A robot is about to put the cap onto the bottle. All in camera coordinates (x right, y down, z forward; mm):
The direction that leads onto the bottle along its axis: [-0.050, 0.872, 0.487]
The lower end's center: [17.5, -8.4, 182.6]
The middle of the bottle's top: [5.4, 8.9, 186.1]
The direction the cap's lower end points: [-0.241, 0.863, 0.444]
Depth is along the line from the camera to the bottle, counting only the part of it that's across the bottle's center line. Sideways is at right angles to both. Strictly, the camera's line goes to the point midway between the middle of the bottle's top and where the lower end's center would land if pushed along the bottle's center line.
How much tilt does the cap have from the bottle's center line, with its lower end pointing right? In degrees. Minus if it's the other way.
-11
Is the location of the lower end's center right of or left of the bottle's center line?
Right
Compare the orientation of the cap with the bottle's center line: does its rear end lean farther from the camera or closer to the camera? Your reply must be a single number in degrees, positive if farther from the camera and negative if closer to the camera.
+3
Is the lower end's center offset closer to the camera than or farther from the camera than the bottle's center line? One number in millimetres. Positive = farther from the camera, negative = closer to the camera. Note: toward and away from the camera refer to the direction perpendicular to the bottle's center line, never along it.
+6.4
